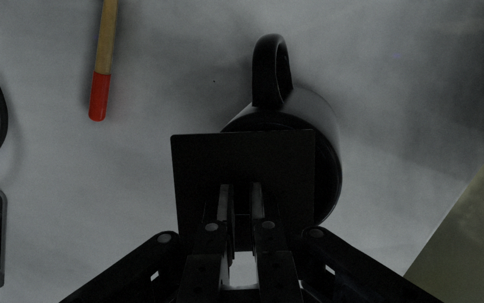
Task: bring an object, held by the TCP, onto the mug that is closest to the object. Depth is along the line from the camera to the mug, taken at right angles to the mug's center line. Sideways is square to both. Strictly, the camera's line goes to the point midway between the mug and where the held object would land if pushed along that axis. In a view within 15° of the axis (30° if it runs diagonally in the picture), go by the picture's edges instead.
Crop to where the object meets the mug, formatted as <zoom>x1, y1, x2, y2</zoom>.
<zoom>90, 3, 390, 303</zoom>
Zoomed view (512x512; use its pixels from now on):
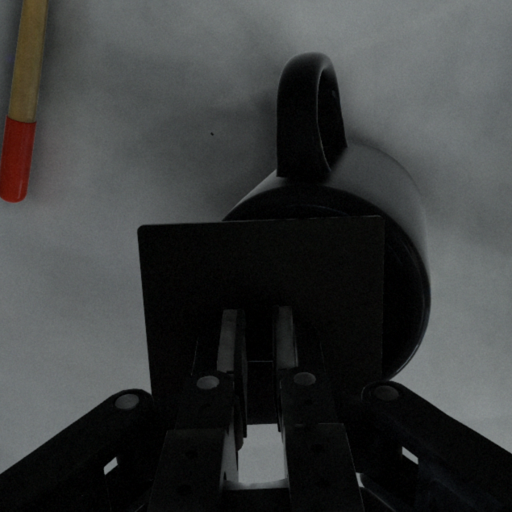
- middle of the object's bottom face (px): (264, 333)
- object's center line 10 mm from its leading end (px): (265, 345)
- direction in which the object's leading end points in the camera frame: [-0.02, -0.25, 0.97]
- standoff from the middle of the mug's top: 16.1 mm
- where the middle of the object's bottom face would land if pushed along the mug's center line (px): (275, 313)
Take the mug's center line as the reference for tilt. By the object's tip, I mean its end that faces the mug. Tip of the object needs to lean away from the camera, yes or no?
No
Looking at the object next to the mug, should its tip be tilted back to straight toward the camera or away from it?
Its tip should be tilted back toward the camera.
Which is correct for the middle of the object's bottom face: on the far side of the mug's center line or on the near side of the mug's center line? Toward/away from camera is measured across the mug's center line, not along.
far side
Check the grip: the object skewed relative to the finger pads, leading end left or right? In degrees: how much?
1° left
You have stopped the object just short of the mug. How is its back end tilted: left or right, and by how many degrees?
Right, 12°
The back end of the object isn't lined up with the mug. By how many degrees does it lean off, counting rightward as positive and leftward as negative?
+12°
